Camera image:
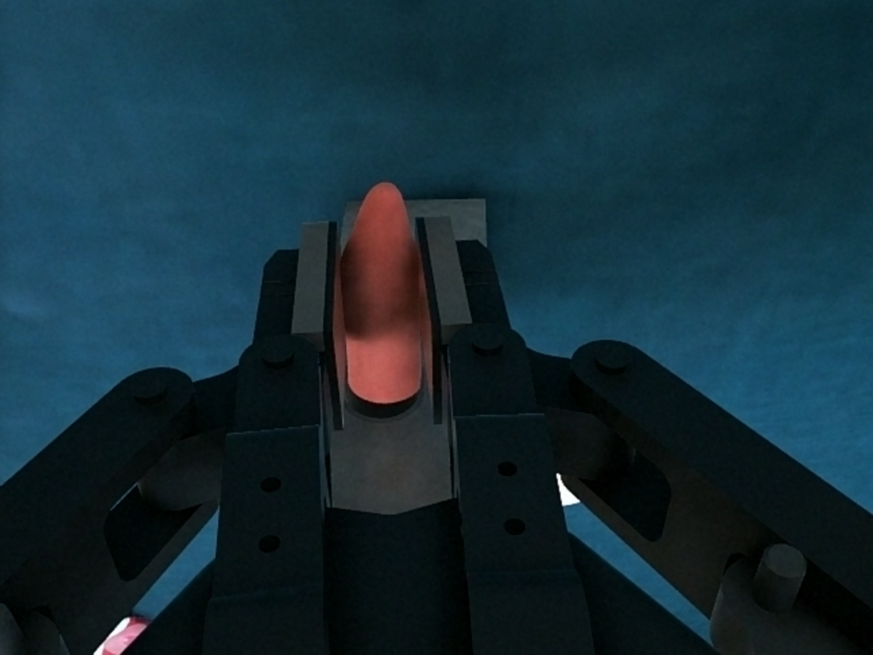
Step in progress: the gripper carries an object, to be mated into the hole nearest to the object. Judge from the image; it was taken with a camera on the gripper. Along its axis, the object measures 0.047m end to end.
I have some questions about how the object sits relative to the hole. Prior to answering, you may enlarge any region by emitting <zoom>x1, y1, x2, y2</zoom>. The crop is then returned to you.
<zoom>160, 90, 610, 540</zoom>
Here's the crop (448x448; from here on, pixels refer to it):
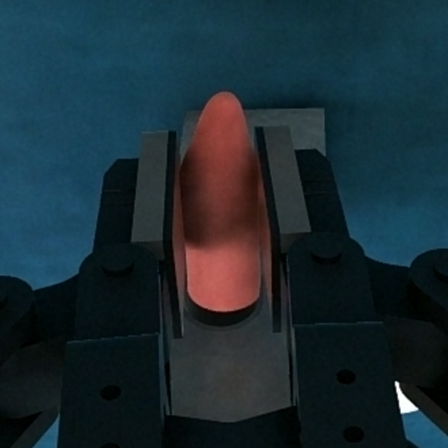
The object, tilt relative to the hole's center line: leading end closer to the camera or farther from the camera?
closer
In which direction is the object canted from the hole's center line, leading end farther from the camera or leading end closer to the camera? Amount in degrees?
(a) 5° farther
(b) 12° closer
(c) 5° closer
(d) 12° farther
b
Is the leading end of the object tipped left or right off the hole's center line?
left
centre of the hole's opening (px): (220, 294)
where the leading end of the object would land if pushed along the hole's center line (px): (233, 335)
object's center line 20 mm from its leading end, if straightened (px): (214, 226)
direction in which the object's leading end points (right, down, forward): [-0.01, 0.79, 0.61]
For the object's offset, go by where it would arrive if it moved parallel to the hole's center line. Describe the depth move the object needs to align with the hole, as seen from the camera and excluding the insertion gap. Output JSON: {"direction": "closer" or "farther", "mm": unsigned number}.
{"direction": "farther", "mm": 12.3}
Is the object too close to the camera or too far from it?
Too close
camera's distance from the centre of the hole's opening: 21.1 cm
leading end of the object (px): (224, 286)
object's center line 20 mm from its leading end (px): (222, 210)
